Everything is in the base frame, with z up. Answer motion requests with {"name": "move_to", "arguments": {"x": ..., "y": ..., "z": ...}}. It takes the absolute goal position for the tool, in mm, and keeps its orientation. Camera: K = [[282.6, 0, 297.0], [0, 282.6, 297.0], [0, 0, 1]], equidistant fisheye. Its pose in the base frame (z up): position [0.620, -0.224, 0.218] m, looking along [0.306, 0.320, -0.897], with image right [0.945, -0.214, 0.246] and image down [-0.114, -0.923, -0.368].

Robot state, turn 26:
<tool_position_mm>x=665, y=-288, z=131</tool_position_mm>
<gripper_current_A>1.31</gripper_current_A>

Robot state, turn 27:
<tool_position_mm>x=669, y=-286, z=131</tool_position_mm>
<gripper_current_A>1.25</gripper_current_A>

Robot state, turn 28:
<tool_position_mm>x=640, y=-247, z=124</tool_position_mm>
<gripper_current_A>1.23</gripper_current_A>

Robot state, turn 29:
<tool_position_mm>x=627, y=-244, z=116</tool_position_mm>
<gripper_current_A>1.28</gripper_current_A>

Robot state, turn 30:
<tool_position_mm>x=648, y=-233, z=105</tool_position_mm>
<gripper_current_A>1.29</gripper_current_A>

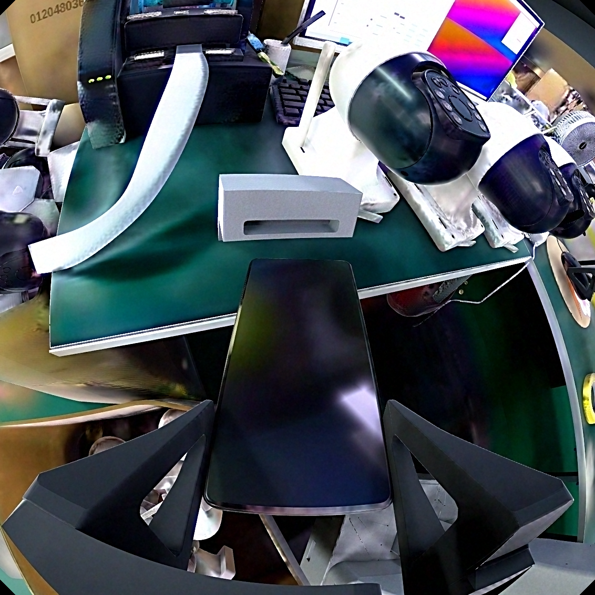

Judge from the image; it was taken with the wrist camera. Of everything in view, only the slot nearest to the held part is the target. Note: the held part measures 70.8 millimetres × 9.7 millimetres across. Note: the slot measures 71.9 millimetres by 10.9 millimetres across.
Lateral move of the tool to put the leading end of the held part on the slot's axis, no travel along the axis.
{"name": "move_to", "arguments": {"x": 646, "y": -222, "z": 124}}

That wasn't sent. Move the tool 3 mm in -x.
{"name": "move_to", "arguments": {"x": 645, "y": -233, "z": 105}}
